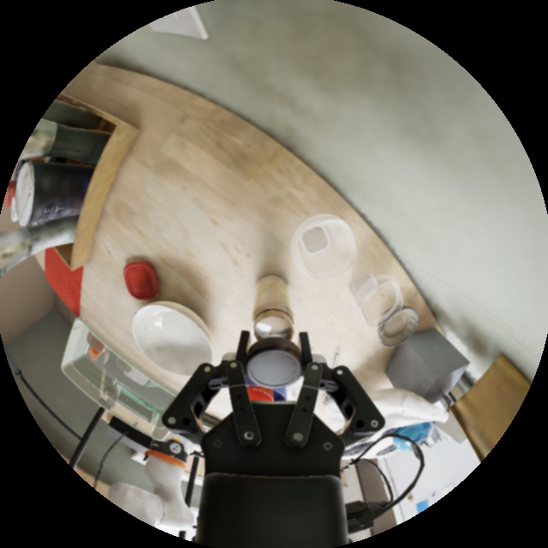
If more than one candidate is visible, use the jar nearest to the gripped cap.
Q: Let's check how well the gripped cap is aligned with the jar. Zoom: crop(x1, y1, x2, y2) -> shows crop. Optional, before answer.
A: crop(210, 290, 310, 390)
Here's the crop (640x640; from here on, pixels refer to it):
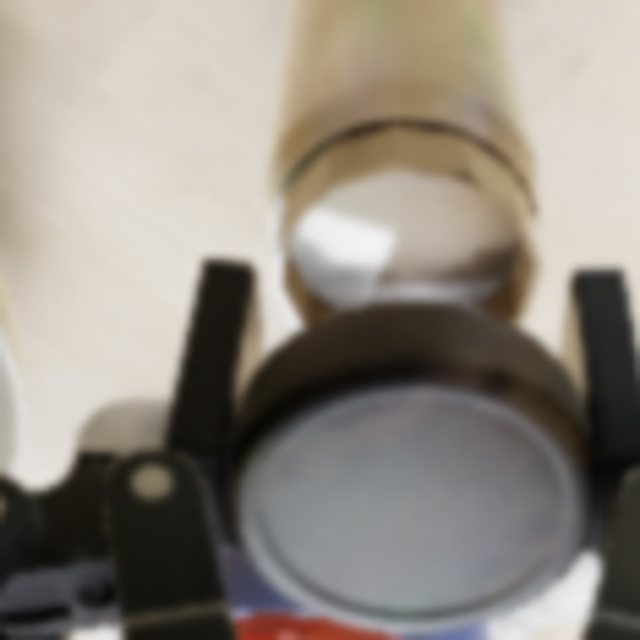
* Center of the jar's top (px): (405, 278)
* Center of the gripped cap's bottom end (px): (410, 443)
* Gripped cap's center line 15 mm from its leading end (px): (414, 514)
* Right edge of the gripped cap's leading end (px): (587, 434)
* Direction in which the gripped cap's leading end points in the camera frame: [-0.03, -0.21, 0.98]
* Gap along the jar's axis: 33.6 mm
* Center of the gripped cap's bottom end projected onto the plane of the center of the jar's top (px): (407, 292)
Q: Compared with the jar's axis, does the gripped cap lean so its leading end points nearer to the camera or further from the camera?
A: Further
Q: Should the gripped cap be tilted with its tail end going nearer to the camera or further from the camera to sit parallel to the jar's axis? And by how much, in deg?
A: Further, 8 deg
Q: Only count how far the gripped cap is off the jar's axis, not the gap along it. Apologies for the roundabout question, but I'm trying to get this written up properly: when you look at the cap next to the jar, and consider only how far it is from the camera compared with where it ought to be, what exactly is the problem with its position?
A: It's too far from the camera
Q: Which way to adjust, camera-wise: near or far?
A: Near.
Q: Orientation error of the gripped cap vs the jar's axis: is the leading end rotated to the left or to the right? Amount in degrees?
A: Left, 1 deg
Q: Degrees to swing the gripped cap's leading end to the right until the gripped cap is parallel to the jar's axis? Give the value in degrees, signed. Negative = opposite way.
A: +1
